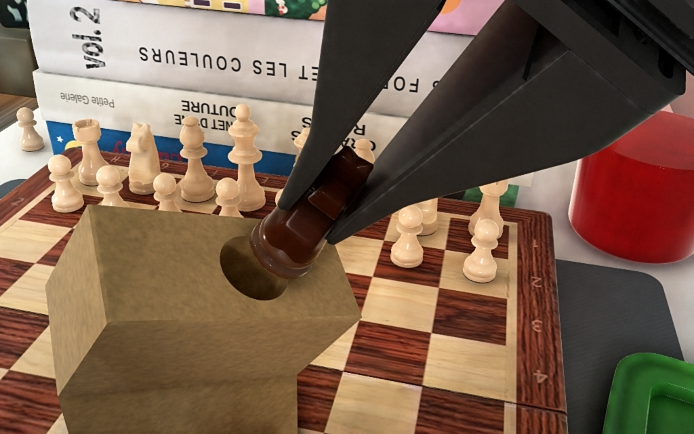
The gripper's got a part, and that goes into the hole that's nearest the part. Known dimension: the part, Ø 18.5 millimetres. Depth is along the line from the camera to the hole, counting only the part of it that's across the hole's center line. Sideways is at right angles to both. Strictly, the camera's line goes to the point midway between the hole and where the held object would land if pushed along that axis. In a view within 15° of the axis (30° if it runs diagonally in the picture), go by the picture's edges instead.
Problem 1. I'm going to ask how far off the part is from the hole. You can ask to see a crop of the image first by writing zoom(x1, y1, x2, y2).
zoom(180, 140, 380, 340)
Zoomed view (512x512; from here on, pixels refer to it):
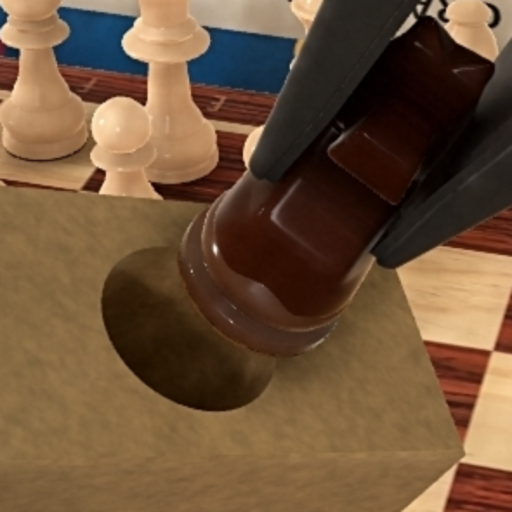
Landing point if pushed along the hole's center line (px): [243, 297]
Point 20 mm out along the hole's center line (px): [288, 213]
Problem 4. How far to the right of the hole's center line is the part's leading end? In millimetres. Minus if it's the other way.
2.1
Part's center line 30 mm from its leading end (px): [409, 108]
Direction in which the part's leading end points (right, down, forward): [-0.55, 0.58, 0.60]
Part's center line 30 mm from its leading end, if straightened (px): [409, 108]
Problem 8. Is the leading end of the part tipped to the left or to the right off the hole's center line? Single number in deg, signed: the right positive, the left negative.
0
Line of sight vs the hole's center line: 45°
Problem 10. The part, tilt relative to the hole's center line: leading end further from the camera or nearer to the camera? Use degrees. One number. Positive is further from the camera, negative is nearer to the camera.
0
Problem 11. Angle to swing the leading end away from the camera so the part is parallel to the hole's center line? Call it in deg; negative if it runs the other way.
0
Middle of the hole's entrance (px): [191, 326]
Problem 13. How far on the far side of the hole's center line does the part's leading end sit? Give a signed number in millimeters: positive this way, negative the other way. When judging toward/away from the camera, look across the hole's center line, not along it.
8.4
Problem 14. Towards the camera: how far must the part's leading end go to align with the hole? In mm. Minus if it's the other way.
8.4
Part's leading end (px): [255, 284]
